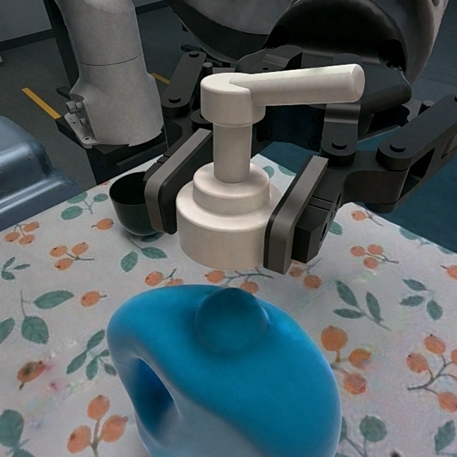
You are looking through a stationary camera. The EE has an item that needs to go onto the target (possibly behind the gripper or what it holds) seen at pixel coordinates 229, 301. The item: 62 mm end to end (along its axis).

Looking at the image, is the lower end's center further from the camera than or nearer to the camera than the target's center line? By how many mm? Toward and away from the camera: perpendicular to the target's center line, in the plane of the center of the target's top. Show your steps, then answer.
Lower end at (230, 237), target at (229, 301)
Gap along the axis ≈ 31.4 mm
Pushed straight on, it lands at (233, 294)
Its miss has a component of 6.9 px further from the camera
Scale that way ≈ 1.99 px/mm
Offset = 6.9 / 1.99 = 3.5 mm
Answer: 3.5 mm further

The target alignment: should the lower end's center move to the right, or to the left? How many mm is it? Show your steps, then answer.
Lower end at (230, 237), target at (229, 301)
Gap along the axis ≈ 31.4 mm
Pushed straight on, it lands at (233, 294)
Its miss has a component of 4.8 px to the right
Scale that way ≈ 2.5 px/mm
Offset = 4.8 / 2.5 = 1.9 mm
Answer: 1.9 mm left

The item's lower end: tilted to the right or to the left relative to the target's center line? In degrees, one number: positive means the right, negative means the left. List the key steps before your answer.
Lower end at (230, 237)
50 mm back along its center line: (233, 92)
If it were straight, that would be at (221, 99)
The difference has a component of 12.1 px to the right
At about 3.71 px/mm, that's 12.1 / 3.71 = 3.3 mm
Its upper end leans asin(3.3 / 50) = 4° that way, so its lower end points to the left
Answer: -4

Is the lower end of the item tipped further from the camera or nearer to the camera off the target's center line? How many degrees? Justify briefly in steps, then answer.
Lower end at (230, 237)
50 mm back along its center line: (233, 92)
If it were straight, that would be at (221, 99)
The difference has a component of 7.6 px further from the camera
At about 1.53 px/mm, that's 7.6 / 1.53 = 5.0 mm
Its upper end leans asin(5.0 / 50) = 6° that way, so its lower end points nearer to the camera
Answer: 6 degrees nearer

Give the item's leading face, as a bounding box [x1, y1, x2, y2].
[178, 209, 281, 272]
